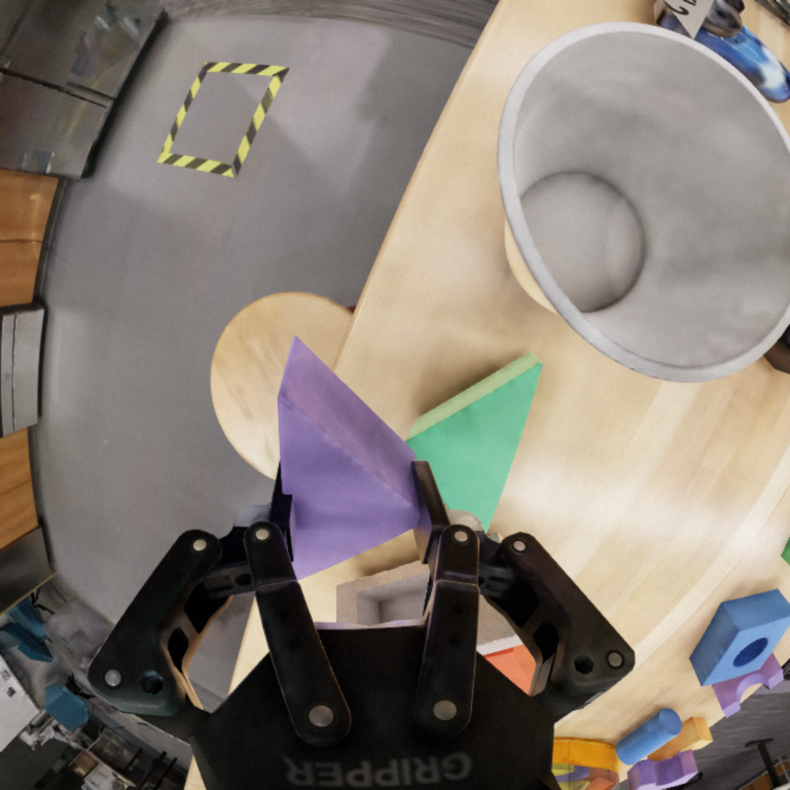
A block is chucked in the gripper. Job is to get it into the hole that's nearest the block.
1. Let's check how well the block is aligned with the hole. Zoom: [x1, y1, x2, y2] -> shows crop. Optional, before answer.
[90, 340, 540, 790]
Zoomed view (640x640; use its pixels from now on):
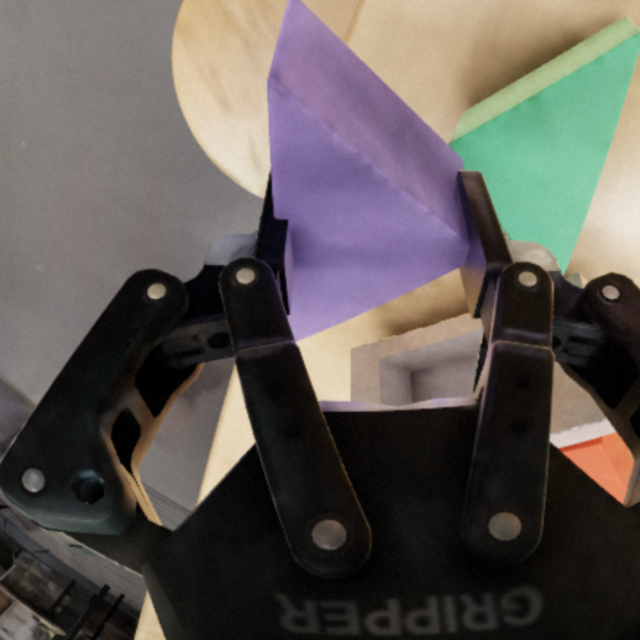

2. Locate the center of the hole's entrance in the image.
(456, 380)

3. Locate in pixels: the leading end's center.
(373, 257)

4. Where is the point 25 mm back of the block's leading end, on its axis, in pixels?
(316, 218)

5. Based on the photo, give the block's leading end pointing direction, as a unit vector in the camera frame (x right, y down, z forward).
[0.59, 0.62, 0.52]

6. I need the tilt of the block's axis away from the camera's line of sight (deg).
51

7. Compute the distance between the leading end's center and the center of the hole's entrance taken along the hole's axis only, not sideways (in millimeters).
75

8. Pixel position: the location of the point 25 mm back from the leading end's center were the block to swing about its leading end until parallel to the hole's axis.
(320, 220)

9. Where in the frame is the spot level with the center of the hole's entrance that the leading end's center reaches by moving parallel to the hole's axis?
(485, 328)

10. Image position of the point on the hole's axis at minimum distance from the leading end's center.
(332, 324)

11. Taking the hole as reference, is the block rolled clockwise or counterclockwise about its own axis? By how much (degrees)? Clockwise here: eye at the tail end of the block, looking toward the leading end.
4 deg counterclockwise

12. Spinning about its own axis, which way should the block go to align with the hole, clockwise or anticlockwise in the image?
It should go clockwise.

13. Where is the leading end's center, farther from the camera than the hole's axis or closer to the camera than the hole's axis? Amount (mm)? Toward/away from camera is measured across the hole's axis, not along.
1 mm closer

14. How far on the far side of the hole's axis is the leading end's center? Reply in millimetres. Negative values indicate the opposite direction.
-1

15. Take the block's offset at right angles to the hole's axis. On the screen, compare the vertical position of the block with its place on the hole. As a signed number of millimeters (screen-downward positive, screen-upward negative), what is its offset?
-25 mm

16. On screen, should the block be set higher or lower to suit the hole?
lower

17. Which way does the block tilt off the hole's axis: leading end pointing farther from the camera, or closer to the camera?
closer
